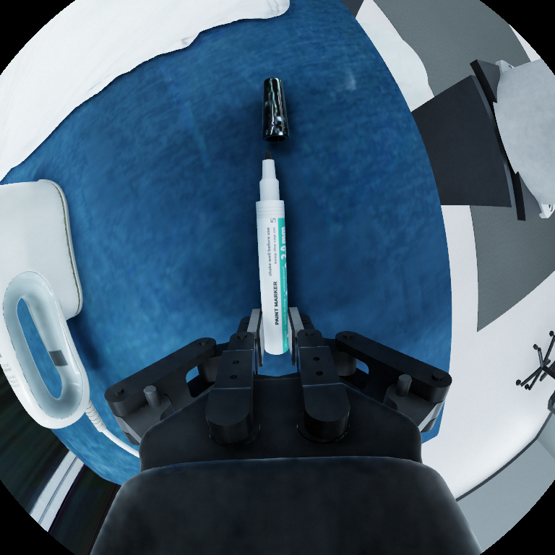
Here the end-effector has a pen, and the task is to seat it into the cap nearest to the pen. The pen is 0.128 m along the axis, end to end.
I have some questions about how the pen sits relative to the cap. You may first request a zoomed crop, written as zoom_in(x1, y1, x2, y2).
zoom_in(200, 110, 300, 210)
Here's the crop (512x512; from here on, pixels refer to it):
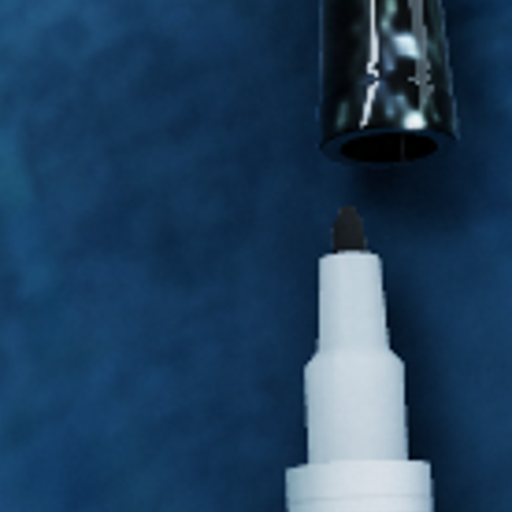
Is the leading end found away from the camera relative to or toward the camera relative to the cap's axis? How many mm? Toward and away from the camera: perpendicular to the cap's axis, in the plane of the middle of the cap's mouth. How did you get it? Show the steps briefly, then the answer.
Leading end at (347, 207), cap at (388, 148)
Gap along the axis ≈ 8.0 mm
Pushed straight in, it lands at (344, 145)
Its miss has a component of 4.9 px toward the camera
Scale that way ≈ 2.6 px/mm
Offset = 4.9 / 2.6 = 1.9 mm
Answer: Toward, 1.9 mm
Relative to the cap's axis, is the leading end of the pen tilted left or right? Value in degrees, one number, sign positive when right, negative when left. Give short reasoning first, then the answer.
Leading end at (347, 207)
30 mm back along its center line: (358, 453)
If it were straight, that would be at (359, 454)
The difference has a component of 1.7 px left
At about 8.75 px/mm, that's 1.7 / 8.75 = 0.2 mm
Its rear end leans asin(0.2 / 30) = 0° that way
Answer: 0
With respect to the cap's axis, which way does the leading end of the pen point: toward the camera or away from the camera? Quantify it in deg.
Away, 1°
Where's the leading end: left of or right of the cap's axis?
Left
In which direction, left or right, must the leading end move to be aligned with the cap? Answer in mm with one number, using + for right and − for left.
5.1
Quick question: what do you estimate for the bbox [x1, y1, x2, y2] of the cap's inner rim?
[340, 132, 437, 162]
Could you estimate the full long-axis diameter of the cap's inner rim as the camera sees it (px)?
98 px
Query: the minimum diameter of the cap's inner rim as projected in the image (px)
30 px
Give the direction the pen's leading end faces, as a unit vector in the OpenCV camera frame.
[-0.04, -0.97, -0.23]
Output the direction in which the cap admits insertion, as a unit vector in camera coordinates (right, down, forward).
[-0.05, -0.97, -0.25]
